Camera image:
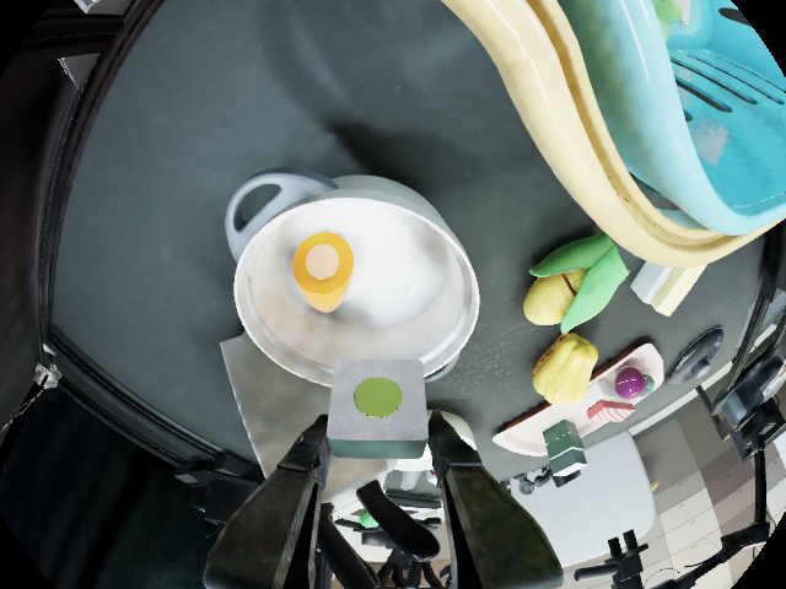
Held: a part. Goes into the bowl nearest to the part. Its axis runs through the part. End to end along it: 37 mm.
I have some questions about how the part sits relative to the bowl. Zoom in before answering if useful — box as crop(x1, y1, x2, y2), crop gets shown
crop(130, 90, 620, 580)
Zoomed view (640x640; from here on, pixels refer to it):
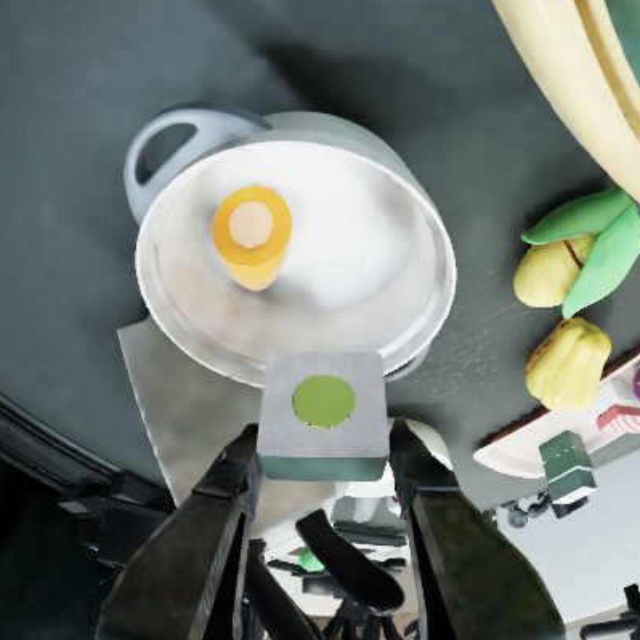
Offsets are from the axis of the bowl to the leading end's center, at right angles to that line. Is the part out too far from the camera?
Yes
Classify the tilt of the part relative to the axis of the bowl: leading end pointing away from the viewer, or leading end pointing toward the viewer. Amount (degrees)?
toward, 2°
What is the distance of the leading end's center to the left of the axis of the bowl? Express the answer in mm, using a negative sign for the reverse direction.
-13.1
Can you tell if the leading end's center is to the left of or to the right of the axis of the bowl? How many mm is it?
right, 13.1 mm
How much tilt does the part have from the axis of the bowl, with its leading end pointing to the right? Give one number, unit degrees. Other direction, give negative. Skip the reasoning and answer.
0
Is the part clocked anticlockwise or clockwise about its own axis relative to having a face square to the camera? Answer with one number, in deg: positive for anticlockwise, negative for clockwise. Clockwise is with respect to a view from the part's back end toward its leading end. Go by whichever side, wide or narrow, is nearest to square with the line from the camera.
1
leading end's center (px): (325, 369)
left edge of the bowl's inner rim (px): (143, 285)
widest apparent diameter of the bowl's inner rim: 313 px
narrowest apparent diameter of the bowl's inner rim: 241 px
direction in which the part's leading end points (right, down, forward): [-0.01, -0.65, 0.76]
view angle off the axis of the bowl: 43°
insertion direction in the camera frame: [-0.01, -0.62, 0.79]
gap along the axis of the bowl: 20.2 mm
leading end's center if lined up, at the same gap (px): (287, 341)
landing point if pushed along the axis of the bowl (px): (326, 326)
